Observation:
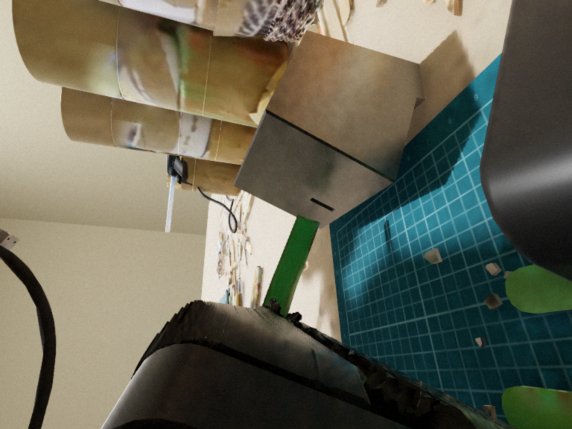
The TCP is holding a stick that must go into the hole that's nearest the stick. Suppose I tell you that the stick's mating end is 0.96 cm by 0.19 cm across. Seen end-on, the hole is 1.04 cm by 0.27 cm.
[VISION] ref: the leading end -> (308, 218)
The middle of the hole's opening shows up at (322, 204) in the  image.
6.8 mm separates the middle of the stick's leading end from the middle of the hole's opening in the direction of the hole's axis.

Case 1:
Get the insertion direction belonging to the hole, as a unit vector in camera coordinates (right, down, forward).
[0.34, -0.84, 0.41]
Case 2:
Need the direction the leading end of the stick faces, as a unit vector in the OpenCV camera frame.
[0.35, -0.85, 0.40]
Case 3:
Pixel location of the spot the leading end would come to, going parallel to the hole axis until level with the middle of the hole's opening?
(313, 204)
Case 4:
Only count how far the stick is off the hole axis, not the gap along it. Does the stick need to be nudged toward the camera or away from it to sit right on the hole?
Toward it
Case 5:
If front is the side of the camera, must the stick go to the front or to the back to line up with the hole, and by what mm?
To the front, 2.1 mm.
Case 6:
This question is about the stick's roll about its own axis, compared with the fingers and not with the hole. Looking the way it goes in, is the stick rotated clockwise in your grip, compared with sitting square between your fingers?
No
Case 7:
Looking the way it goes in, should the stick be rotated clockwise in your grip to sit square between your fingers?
Yes
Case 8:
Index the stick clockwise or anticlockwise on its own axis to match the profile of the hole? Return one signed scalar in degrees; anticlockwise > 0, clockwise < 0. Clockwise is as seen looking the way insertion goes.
-11
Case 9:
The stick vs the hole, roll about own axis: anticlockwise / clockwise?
anticlockwise
